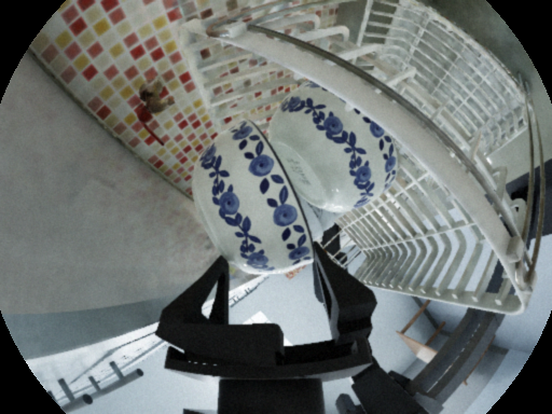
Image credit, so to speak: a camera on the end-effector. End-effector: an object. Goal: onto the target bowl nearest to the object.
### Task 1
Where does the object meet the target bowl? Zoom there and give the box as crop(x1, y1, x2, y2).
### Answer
crop(150, 70, 390, 310)
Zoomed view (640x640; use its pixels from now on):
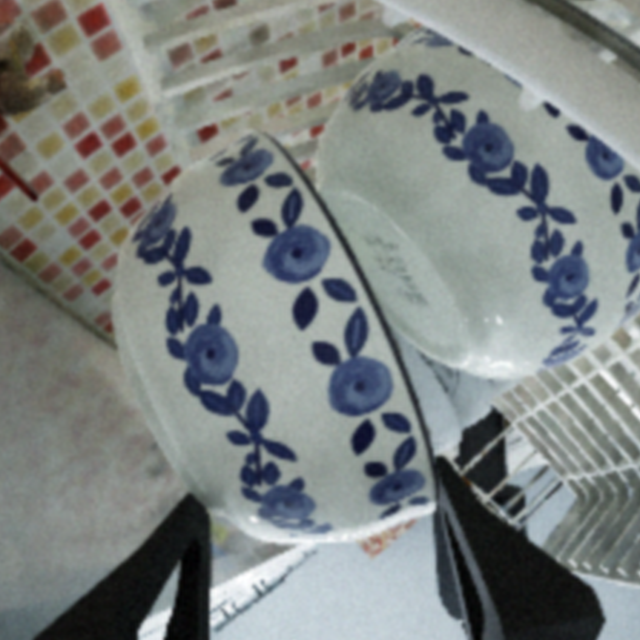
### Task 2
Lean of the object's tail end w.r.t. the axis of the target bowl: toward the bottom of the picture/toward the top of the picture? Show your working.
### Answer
Leading end at [335, 324]
50 mm back along its center line: [213, 382]
If it were straight, that would be at [230, 409]
The difference has a component of 32.0 px toward the top of the picture
At about 2.73 px/mm, that's 32.0 / 2.73 = 11.7 mm
Its tail end leans asin(11.7 / 50) = 14° that way, so its leading end points toward the bottom of the picture
=> up
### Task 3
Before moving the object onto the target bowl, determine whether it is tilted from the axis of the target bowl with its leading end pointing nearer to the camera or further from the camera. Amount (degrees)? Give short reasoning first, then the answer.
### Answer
If it were straight, the object would be seen about 79° from end-on
It's seen about 81° from end-on
Its tail end leans 81 - 79 = 2° further from the camera, so its leading end points nearer to the camera
=> 2° nearer
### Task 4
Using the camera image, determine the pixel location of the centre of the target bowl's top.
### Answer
[389, 279]
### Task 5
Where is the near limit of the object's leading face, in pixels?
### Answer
[375, 290]
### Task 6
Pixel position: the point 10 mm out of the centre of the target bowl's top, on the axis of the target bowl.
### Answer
[370, 294]
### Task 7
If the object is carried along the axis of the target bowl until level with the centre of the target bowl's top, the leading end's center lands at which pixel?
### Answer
[391, 280]
